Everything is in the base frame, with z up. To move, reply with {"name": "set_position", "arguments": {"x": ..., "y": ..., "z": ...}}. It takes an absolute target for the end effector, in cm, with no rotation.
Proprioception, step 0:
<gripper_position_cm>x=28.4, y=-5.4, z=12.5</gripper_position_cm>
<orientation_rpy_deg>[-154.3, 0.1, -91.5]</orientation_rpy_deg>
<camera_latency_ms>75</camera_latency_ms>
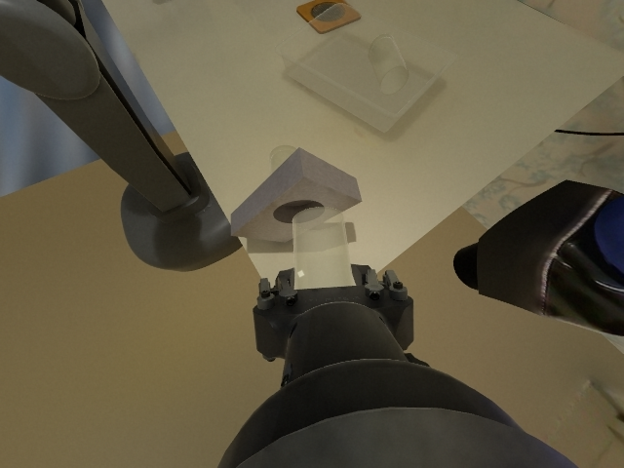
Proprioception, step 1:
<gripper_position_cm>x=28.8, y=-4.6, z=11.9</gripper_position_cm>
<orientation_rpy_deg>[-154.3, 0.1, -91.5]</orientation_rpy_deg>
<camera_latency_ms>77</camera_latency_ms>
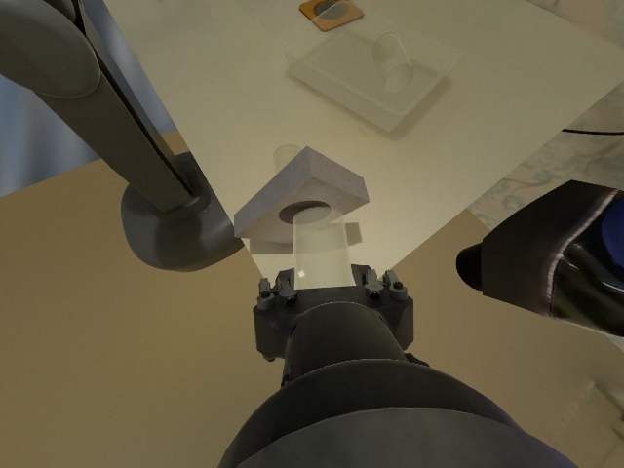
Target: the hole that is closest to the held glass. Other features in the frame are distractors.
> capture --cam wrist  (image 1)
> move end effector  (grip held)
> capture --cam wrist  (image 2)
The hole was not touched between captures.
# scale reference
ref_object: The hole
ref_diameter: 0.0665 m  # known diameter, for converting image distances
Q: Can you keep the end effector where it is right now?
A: {"name": "set_position", "arguments": {"x": 28.8, "y": -4.6, "z": 11.9}}
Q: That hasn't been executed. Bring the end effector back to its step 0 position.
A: {"name": "set_position", "arguments": {"x": 28.4, "y": -5.4, "z": 12.5}}
